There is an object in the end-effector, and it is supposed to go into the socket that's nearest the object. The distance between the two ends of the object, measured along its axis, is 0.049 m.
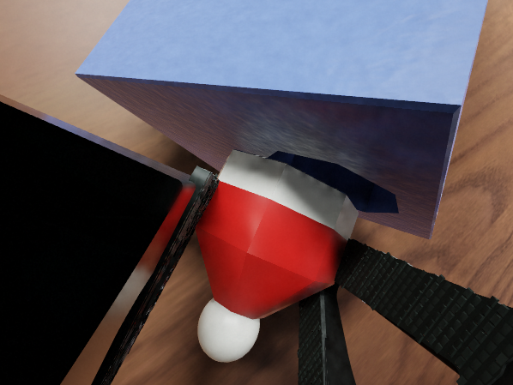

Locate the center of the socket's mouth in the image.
(327, 186)
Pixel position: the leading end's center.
(290, 183)
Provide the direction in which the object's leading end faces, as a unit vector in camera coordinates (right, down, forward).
[0.39, -0.88, 0.26]
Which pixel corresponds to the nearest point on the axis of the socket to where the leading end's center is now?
(323, 199)
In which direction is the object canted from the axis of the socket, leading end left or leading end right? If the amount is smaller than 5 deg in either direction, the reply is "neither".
neither
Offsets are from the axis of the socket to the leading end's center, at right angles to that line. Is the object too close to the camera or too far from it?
Too close
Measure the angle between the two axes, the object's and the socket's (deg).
1 deg
